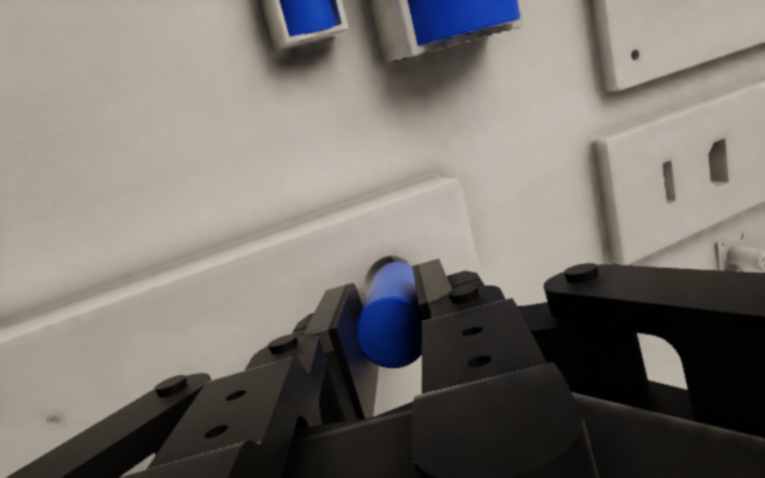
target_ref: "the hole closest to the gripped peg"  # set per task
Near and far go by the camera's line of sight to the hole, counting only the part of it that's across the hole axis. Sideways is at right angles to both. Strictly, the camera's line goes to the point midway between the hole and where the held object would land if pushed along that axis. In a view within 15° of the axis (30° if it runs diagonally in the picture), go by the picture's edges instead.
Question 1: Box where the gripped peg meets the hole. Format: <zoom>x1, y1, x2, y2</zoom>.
<zoom>280, 130, 580, 430</zoom>
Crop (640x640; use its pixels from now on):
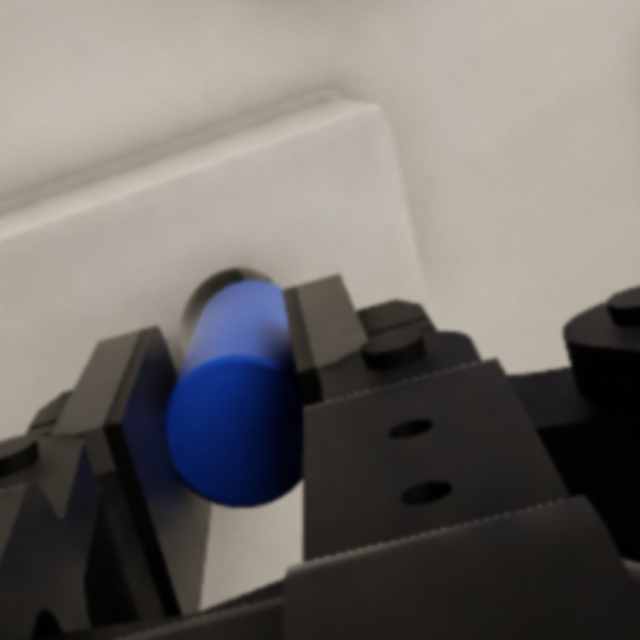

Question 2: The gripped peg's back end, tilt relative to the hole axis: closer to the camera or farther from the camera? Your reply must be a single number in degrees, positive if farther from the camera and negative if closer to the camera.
-25

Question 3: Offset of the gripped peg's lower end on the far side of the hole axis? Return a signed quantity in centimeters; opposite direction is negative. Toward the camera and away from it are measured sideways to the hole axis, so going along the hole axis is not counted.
-0.03
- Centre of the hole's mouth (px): (235, 326)
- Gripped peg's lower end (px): (253, 336)
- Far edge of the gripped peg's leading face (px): (300, 368)
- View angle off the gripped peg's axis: 11°
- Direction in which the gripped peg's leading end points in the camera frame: [0.05, -0.12, 0.99]
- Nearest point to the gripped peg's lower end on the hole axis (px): (254, 337)
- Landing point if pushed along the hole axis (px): (234, 325)
